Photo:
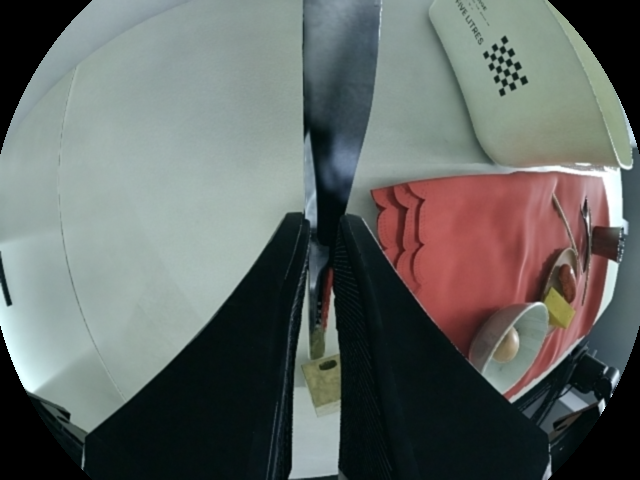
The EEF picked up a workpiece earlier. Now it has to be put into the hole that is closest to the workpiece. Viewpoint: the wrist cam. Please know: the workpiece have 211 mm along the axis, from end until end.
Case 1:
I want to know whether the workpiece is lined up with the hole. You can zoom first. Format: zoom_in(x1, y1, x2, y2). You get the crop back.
zoom_in(270, 320, 370, 420)
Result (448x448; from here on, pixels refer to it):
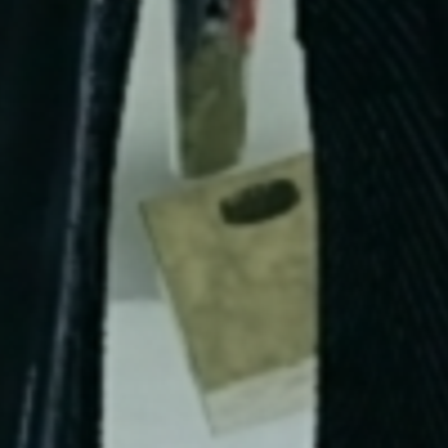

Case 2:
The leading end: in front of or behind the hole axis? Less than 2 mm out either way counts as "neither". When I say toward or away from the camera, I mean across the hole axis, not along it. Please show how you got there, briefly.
Leading end at (207, 166), hole at (259, 202)
Gap along the axis ≈ 22.3 mm
Pushed straight in, it lands at (212, 219)
Its miss has a component of 15.6 px toward the viewer
Scale that way ≈ 5.1 px/mm
Offset = 15.6 / 5.1 = 3.1 mm
=> In front

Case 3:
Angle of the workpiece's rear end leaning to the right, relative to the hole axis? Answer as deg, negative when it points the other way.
3

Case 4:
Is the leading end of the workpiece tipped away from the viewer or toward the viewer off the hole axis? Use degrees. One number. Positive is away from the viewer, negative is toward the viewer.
7

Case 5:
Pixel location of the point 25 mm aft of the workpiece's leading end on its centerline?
(211, 110)

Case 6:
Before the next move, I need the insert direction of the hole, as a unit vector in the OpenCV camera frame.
[0.02, 0.82, 0.58]

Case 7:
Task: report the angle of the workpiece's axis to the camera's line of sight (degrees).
18
